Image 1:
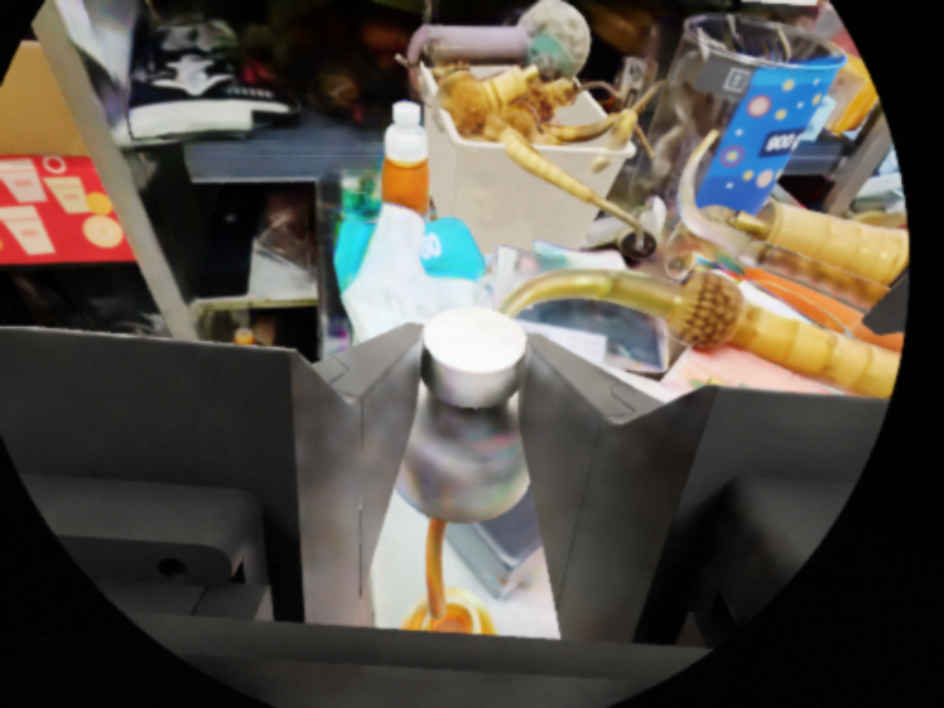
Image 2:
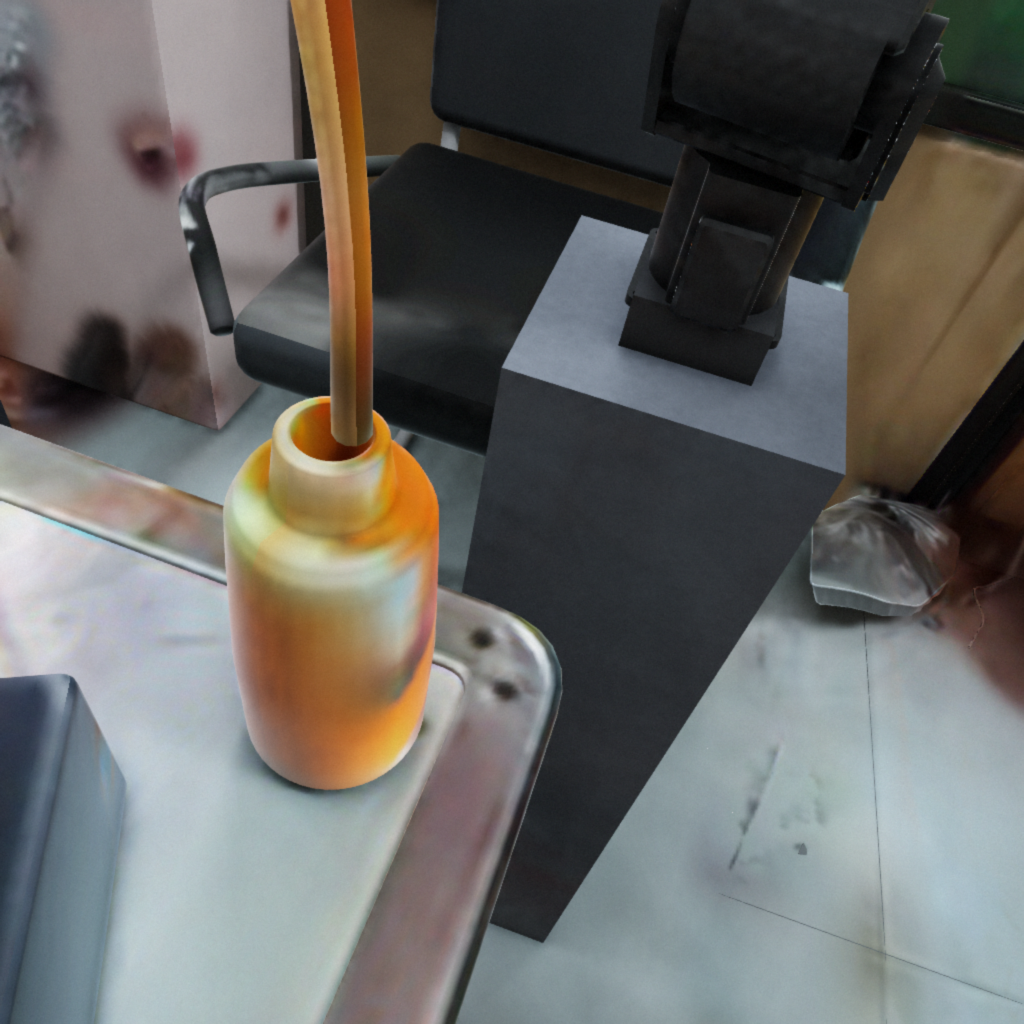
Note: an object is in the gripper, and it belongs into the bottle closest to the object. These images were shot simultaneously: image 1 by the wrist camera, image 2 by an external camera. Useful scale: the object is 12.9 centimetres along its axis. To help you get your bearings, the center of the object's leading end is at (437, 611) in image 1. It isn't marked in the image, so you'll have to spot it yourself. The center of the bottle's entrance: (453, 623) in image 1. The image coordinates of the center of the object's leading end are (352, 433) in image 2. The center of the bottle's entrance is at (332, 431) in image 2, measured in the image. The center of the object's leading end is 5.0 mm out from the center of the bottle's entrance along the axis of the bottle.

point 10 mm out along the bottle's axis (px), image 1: (455, 614)
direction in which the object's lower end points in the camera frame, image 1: [-0.09, 0.77, 0.64]
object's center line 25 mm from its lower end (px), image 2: (341, 316)
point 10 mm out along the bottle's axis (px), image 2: (331, 387)
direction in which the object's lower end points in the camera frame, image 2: [-0.09, 0.59, 0.81]
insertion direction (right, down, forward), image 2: [-0.15, 0.66, 0.73]
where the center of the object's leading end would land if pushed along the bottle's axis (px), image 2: (352, 454)
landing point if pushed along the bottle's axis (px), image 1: (436, 616)
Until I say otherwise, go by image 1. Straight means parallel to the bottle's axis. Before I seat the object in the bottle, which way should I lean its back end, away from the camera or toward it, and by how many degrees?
Toward the camera, by 7 degrees.
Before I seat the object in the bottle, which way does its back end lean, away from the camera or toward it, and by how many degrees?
Away from the camera, by 7 degrees.
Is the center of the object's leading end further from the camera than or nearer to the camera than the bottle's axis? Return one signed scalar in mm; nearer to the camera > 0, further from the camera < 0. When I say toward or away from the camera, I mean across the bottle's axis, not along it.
-1
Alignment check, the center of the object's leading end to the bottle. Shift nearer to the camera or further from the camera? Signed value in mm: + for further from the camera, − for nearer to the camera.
-1
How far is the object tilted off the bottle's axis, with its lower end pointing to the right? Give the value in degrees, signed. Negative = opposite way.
1
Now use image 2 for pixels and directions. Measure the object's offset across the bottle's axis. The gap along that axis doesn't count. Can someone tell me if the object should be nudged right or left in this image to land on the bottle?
It should be nudged left.
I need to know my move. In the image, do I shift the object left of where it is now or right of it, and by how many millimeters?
Left of it, 3 mm
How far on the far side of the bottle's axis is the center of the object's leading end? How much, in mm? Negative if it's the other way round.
-6
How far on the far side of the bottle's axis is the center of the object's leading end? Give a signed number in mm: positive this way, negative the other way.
-6
